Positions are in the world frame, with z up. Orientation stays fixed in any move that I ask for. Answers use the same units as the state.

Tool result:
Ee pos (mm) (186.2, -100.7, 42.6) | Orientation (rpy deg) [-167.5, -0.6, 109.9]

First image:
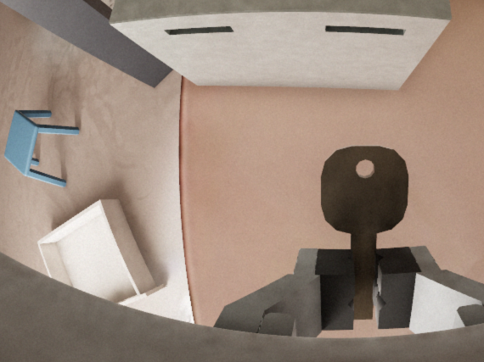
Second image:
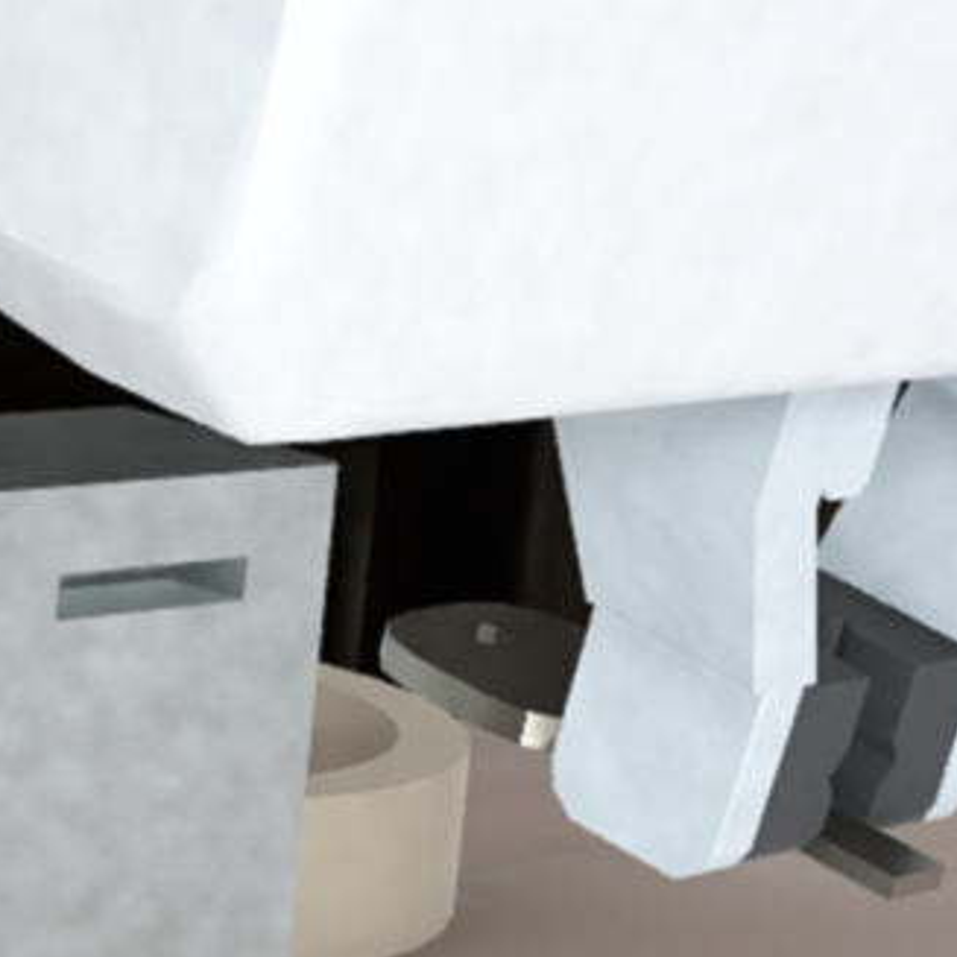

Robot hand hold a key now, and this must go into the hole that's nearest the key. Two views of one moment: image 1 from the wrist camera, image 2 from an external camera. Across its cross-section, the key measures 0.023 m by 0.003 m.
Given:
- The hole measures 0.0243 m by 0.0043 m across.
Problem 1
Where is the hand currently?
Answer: (186.2, -100.7, 42.6)
